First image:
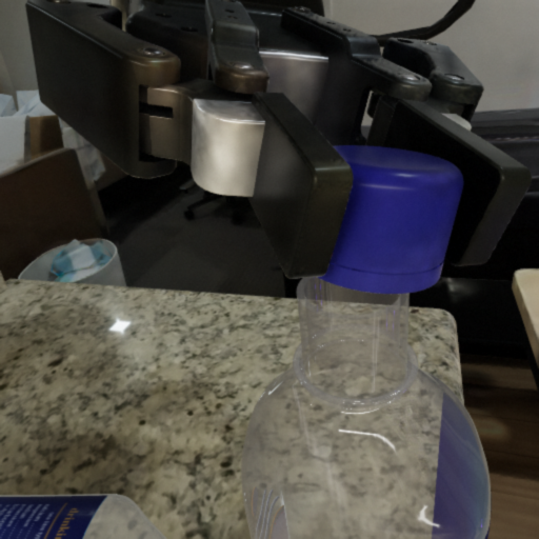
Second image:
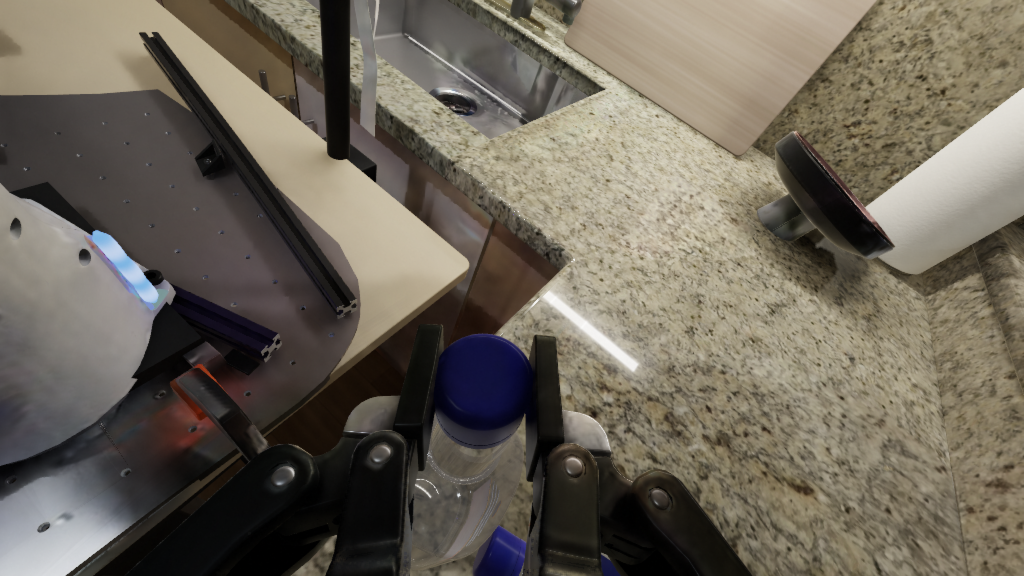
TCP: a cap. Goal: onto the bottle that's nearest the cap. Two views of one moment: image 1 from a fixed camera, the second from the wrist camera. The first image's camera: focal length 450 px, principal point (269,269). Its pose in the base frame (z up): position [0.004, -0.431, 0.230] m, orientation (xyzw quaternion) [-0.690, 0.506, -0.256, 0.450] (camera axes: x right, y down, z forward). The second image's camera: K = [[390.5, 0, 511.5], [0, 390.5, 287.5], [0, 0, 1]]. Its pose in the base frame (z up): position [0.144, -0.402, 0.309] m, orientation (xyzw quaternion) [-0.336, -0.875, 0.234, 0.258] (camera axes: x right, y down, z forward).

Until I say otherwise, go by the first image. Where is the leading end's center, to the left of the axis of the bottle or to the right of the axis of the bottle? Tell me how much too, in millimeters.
right, 3 mm

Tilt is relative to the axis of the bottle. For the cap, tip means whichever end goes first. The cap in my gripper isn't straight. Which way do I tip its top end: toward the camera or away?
Toward the camera.

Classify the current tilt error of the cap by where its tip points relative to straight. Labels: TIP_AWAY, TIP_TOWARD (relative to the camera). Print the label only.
TIP_TOWARD

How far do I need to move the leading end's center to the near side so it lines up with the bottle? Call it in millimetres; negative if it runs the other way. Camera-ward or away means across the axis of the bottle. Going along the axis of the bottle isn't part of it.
-3

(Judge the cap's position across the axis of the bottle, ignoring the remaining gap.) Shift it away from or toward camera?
Away

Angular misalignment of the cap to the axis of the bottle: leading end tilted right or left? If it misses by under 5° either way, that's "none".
left

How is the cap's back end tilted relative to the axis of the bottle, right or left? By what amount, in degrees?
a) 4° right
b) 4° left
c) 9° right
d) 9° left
c
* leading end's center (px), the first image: (366,261)
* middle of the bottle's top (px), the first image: (351,288)
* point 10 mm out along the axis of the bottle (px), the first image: (350,248)
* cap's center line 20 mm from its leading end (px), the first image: (382,167)
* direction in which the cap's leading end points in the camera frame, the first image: [-0.07, 0.91, 0.41]
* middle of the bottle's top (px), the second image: (477,423)
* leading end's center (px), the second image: (480,402)
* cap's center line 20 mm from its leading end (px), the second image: (484,377)
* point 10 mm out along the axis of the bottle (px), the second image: (484,413)
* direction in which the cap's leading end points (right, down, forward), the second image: [-0.12, 0.61, 0.78]
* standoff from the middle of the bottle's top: 8 mm
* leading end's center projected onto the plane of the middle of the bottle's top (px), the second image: (474,411)
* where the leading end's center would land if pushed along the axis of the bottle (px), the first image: (366,294)

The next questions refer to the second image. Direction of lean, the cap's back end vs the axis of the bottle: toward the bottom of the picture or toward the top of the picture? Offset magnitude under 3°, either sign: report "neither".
neither
